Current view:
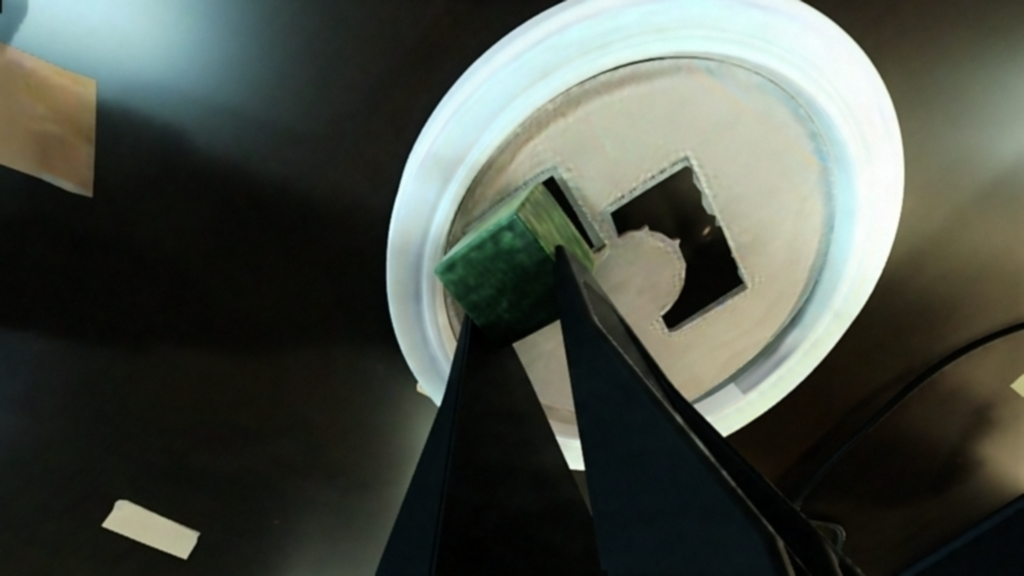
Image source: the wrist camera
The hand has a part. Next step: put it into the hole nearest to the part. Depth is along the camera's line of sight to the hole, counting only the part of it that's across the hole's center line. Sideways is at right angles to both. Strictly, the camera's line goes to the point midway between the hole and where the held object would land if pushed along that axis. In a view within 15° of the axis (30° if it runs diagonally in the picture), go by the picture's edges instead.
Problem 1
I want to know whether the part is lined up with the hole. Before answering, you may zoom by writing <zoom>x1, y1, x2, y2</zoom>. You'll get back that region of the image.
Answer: <zoom>360, 70, 680, 390</zoom>
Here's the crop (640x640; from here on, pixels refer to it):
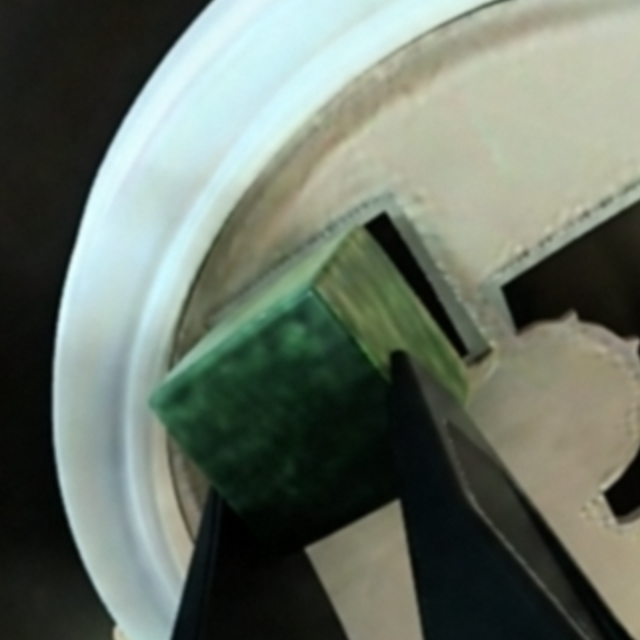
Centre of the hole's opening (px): [350, 339]
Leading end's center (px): [342, 349]
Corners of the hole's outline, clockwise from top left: [198, 326], [387, 187], [493, 352], [318, 470]
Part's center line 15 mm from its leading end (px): [319, 389]
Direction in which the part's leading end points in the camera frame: [0.25, -0.46, 0.85]
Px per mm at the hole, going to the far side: 5.5
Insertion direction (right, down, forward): [-0.13, -0.46, 0.88]
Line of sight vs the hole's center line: 24°
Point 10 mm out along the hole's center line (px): [362, 363]
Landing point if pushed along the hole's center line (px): [332, 328]
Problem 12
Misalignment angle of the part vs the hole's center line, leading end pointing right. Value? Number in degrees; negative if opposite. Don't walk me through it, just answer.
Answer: +20
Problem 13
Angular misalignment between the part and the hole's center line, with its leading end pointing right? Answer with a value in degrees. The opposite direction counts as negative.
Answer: +20
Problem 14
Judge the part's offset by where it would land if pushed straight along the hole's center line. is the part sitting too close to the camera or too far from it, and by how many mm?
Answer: too close to the camera, 3 mm
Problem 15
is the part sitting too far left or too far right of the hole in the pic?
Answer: too far left
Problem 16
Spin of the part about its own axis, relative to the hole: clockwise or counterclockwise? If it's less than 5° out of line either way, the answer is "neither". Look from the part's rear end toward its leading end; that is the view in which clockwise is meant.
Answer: neither
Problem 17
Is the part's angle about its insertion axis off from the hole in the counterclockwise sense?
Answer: Yes.
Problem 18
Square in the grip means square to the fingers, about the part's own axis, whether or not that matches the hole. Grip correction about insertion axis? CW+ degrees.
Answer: -2°
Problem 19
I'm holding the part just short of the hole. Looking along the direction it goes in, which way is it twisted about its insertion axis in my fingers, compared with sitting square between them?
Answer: Clockwise
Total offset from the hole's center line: 4 mm
